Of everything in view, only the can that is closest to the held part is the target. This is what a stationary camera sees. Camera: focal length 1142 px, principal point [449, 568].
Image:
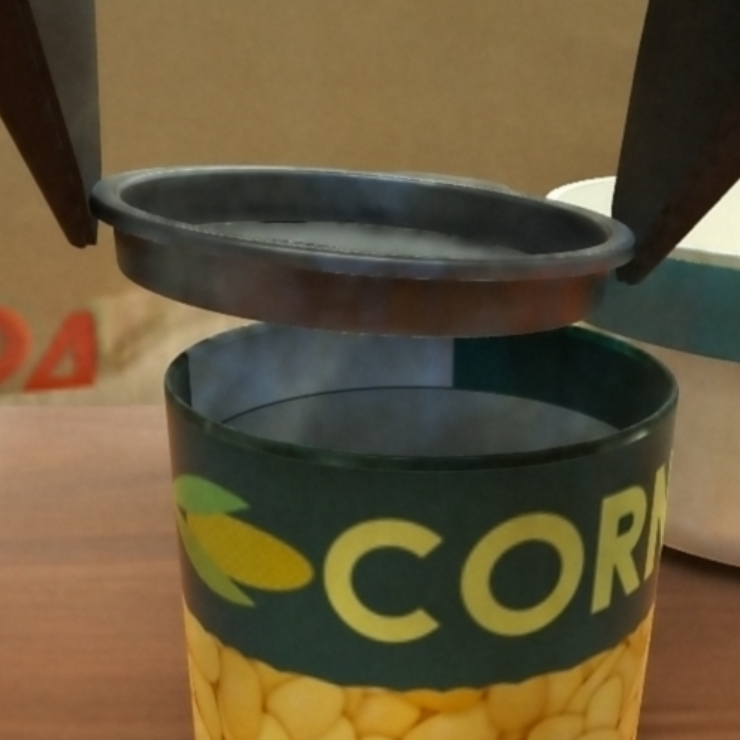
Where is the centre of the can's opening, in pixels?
[422, 368]
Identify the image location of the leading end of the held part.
[365, 275]
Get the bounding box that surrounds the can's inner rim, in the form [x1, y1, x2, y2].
[174, 309, 670, 455]
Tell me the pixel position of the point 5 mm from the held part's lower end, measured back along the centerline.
[368, 234]
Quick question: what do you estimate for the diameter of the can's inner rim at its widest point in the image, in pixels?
495 px
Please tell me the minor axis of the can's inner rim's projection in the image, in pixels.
145 px
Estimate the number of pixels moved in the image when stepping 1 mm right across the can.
8.0
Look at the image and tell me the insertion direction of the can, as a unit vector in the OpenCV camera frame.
[-0.02, 0.90, 0.44]
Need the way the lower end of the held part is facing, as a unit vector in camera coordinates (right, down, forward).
[-0.09, 0.90, 0.43]
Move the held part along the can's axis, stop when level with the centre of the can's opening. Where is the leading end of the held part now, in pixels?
[366, 356]
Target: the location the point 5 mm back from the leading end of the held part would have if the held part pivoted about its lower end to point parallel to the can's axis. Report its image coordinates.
[365, 234]
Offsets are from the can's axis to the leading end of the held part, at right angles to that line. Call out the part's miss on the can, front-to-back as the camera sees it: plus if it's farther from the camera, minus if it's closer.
+5 mm
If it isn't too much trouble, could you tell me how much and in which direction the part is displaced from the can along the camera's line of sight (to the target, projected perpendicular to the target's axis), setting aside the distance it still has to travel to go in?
5 mm away from the camera
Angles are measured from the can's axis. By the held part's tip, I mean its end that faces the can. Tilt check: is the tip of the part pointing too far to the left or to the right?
left
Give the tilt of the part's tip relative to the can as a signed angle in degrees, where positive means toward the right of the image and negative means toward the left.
-4°
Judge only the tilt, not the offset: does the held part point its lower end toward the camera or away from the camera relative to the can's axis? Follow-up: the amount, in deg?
Toward, 1 degree
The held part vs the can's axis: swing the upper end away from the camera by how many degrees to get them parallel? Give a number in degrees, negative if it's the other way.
-1
